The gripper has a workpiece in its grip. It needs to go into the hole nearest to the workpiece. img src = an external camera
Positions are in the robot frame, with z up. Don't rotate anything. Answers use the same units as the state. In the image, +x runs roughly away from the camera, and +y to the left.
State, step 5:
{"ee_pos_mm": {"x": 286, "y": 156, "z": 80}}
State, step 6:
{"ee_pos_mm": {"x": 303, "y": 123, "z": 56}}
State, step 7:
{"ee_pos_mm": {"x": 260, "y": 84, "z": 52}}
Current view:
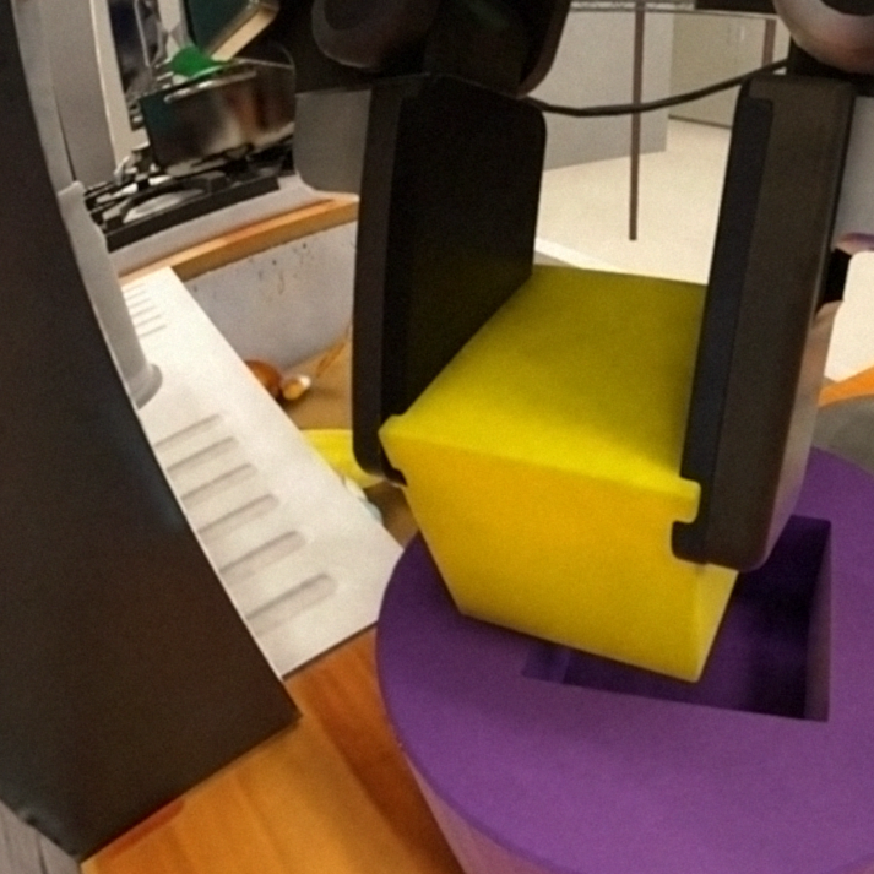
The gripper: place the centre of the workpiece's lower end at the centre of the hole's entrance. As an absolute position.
{"x": 257, "y": 75, "z": 49}
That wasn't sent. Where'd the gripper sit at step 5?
{"x": 286, "y": 156, "z": 80}
